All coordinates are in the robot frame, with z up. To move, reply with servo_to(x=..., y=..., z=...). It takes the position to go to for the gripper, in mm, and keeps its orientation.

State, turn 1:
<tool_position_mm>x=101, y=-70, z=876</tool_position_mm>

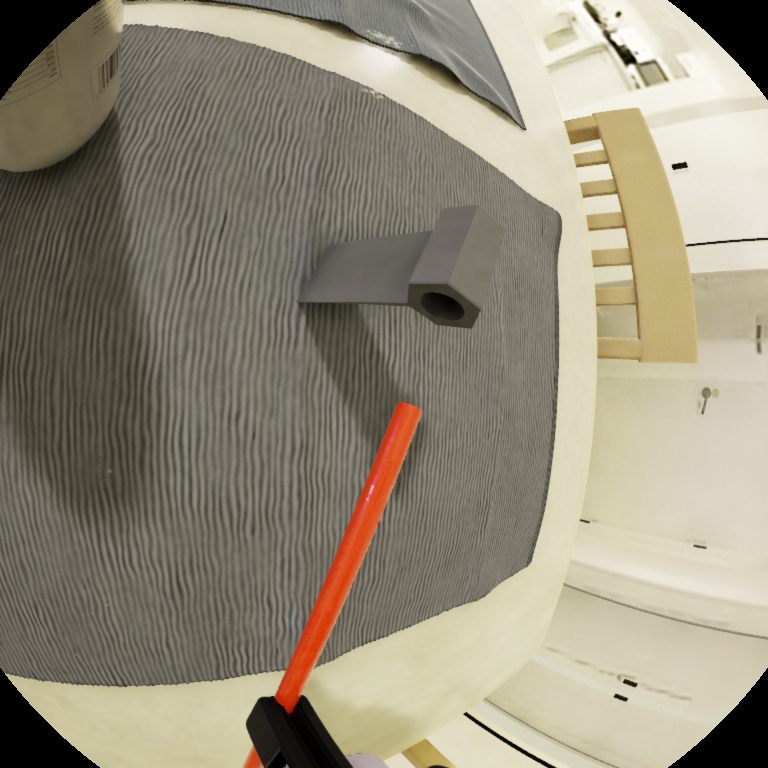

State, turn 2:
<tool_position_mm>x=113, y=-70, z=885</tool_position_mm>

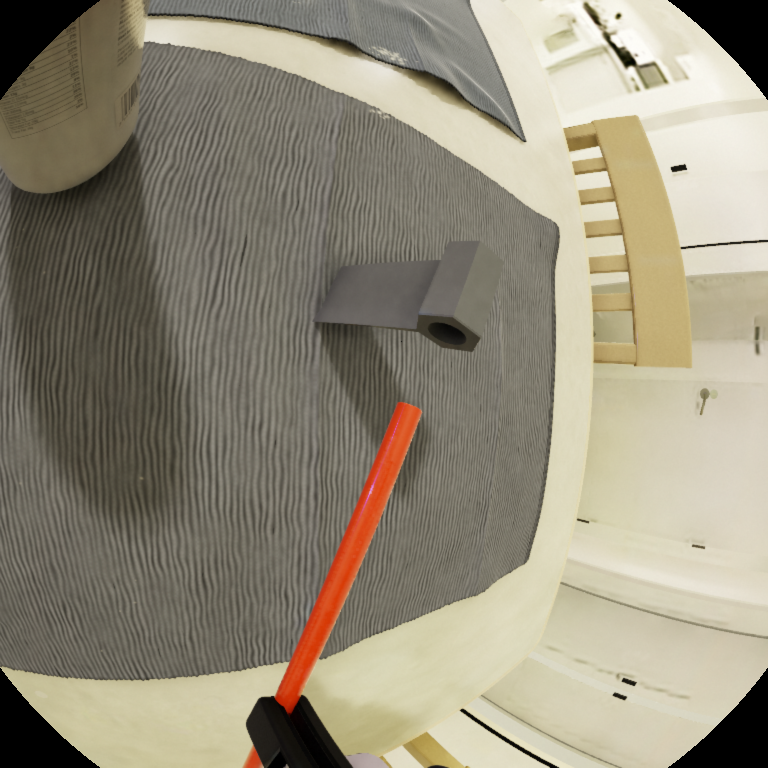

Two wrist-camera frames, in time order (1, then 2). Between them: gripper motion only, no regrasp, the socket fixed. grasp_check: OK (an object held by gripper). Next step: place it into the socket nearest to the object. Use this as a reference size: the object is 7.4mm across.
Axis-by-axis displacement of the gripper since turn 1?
x=12, y=0, z=9
